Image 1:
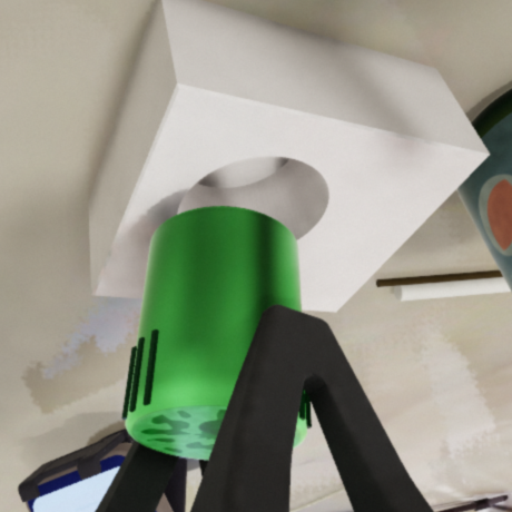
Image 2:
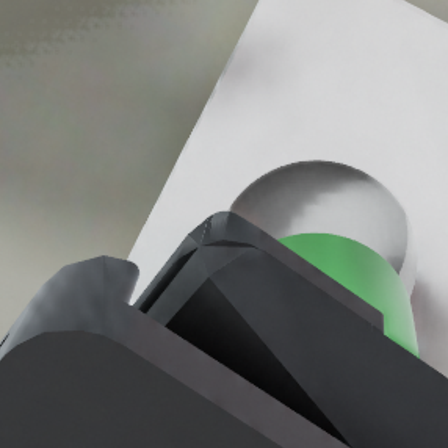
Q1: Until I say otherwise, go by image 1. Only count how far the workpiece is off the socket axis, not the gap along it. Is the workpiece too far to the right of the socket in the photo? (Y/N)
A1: N
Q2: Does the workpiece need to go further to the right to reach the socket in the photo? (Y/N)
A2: Y
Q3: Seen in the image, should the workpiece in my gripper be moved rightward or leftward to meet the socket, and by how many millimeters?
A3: Rightward, 10 mm
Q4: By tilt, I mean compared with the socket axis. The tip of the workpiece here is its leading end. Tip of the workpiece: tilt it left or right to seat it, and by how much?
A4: Left by 12°
